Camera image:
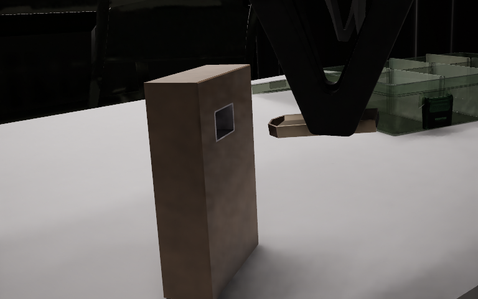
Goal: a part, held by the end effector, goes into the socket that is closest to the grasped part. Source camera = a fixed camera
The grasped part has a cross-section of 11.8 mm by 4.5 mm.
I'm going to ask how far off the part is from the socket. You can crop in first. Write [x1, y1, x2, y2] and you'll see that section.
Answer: [170, 0, 460, 290]
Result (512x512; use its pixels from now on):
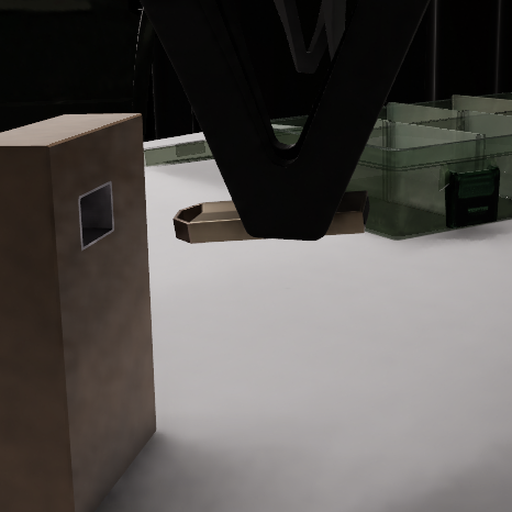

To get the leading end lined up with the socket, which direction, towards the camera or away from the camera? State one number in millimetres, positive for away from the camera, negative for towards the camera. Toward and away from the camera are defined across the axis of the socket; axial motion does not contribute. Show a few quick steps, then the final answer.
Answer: Leading end at (177, 224), socket at (97, 214)
Gap along the axis ≈ 19.6 mm
Pushed straight in, it lands at (87, 221)
Its miss has a component of 9.0 px towards the camera
Scale that way ≈ 1.75 px/mm
Offset = 9.0 / 1.75 = 5.1 mm
Answer: 5.1

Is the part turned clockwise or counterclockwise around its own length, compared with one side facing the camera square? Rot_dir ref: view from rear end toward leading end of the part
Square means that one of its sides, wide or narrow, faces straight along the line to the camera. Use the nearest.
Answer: counterclockwise

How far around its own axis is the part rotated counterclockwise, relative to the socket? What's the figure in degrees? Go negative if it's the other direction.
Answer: 9

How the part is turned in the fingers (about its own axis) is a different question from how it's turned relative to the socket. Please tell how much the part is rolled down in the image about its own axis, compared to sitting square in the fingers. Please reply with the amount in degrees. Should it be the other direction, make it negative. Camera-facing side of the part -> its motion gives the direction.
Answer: 8

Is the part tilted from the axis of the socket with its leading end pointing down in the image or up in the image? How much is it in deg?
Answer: down, 5 degrees

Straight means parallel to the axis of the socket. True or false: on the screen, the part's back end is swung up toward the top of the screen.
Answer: True
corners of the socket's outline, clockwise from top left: (80, 198), (110, 183), (112, 229), (83, 247)
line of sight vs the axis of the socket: 68 degrees
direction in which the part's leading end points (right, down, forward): [-0.93, 0.05, 0.35]
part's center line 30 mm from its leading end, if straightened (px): (326, 227)
